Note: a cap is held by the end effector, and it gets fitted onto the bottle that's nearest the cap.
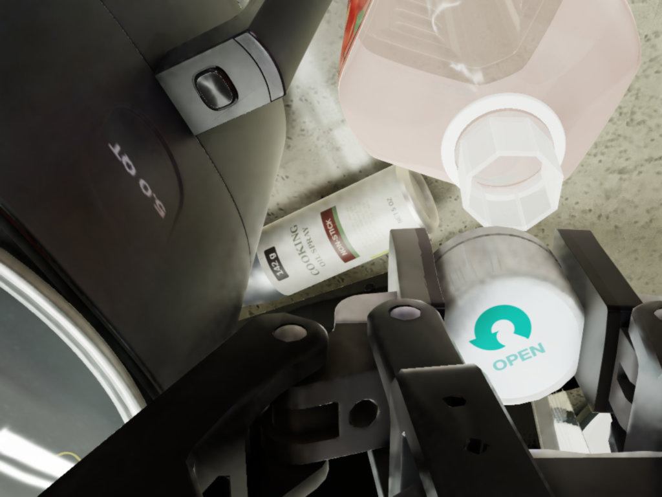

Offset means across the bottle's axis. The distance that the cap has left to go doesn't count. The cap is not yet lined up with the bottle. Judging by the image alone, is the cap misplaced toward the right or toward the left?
Toward the left
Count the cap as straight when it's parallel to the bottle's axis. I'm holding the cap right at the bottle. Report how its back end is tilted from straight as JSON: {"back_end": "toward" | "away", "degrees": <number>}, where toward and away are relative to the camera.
{"back_end": "toward", "degrees": 12}
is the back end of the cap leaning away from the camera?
no
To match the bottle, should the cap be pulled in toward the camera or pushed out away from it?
Pulled in
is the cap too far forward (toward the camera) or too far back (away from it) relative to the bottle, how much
too far back, 1 mm
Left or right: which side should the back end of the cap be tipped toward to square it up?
Left
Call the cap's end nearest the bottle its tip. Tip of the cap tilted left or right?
Left
